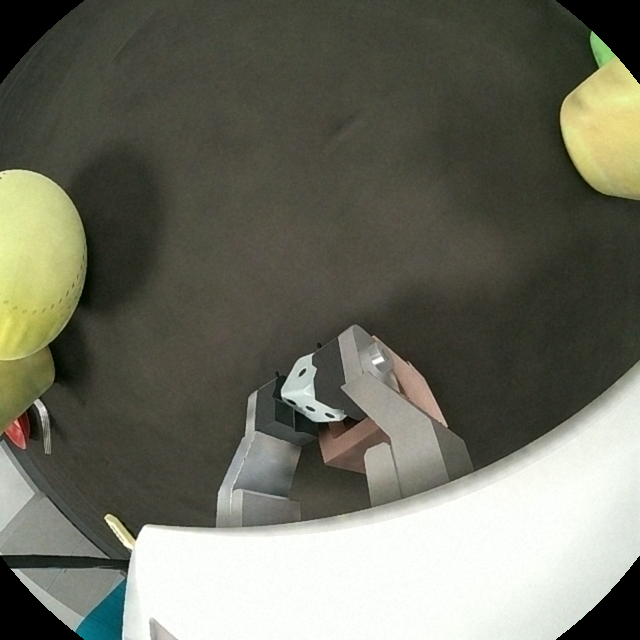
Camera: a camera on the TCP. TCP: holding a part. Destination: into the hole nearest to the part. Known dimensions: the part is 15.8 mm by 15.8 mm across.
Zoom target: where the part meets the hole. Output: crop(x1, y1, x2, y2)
crop(270, 320, 410, 460)
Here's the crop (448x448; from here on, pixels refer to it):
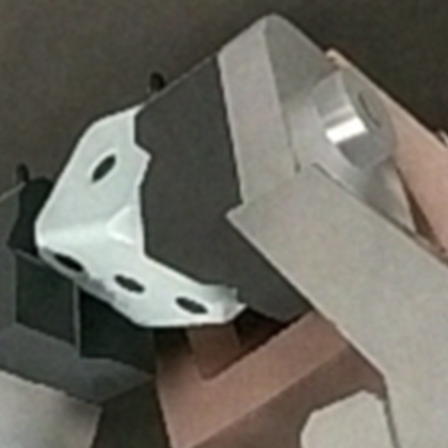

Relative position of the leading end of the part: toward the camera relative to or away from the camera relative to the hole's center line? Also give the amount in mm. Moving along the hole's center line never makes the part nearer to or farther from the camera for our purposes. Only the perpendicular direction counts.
Toward, 0.5 mm

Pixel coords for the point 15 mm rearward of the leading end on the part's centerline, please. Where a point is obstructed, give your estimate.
(108, 171)

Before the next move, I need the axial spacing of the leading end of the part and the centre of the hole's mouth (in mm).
5.0 mm

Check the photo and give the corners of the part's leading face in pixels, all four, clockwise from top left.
(190, 206), (299, 183), (246, 326), (134, 331)

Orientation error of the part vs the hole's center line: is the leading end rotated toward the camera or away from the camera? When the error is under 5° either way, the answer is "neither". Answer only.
Toward

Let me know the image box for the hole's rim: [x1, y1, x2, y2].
[167, 173, 332, 385]

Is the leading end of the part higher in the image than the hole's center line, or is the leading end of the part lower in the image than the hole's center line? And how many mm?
Higher, 0.4 mm

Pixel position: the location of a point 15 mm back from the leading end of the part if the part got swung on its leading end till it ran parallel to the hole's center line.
(105, 203)

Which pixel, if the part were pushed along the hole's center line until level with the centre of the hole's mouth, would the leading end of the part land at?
(246, 276)

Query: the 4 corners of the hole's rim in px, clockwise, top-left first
(167, 262), (278, 173), (332, 295), (202, 385)

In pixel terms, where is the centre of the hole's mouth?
(242, 278)

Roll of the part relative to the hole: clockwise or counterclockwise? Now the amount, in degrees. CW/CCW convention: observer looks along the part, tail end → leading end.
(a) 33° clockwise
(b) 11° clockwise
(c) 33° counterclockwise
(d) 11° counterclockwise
a

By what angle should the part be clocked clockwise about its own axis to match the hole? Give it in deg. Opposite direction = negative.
-33

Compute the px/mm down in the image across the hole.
9.7

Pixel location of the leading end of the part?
(215, 260)

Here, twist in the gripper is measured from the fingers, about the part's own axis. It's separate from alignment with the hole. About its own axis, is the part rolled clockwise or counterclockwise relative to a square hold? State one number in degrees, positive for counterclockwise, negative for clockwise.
-23

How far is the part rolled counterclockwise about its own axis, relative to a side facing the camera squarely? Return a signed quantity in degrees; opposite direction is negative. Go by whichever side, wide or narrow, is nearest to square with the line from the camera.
+30

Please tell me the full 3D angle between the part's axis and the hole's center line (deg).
14°
